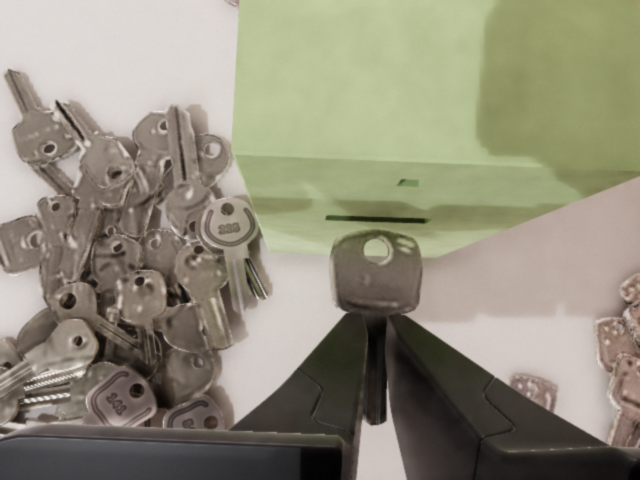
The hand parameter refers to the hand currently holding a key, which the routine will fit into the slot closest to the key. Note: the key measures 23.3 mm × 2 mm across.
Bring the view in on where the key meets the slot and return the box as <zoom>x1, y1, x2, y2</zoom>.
<zoom>180, 110, 550, 480</zoom>
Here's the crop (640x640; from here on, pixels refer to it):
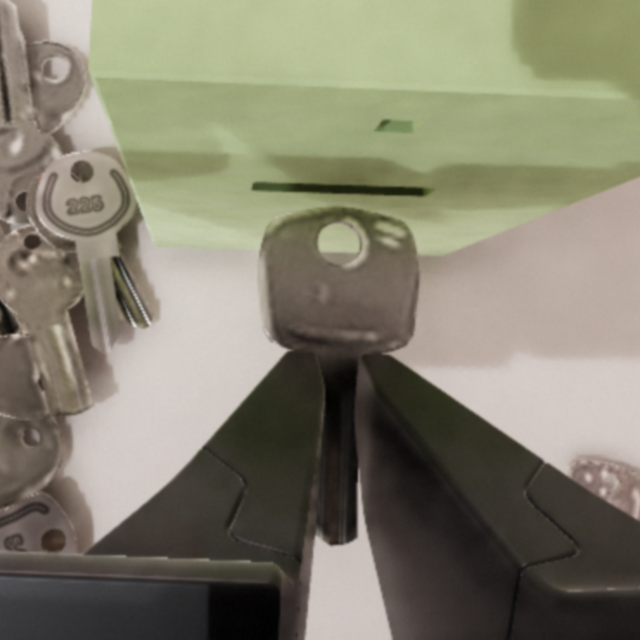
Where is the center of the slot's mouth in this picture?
(342, 189)
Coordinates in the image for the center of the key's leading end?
(339, 207)
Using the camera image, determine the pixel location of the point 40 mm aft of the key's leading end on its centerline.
(336, 492)
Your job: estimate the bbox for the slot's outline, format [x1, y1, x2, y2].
[250, 181, 437, 196]
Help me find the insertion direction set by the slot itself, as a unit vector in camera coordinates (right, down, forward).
[0.02, -0.99, 0.16]
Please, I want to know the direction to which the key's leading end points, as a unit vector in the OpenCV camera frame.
[0.04, -0.98, 0.19]
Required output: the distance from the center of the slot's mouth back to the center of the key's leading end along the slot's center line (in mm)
3.6 mm
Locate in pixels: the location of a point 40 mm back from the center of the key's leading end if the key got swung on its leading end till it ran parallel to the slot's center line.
(339, 491)
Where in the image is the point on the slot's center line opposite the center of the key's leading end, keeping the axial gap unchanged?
(342, 212)
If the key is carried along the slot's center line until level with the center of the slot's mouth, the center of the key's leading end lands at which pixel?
(339, 183)
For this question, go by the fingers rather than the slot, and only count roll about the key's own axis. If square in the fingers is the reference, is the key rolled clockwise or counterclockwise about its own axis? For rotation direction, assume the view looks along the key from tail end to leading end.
clockwise
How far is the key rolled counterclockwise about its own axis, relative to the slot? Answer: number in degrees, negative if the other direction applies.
1
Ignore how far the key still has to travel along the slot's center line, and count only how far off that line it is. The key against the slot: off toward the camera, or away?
toward the camera
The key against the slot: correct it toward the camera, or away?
away
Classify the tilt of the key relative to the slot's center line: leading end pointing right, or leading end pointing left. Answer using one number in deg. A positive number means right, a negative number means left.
1
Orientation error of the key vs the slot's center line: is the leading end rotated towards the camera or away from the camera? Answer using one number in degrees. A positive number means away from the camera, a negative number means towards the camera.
2
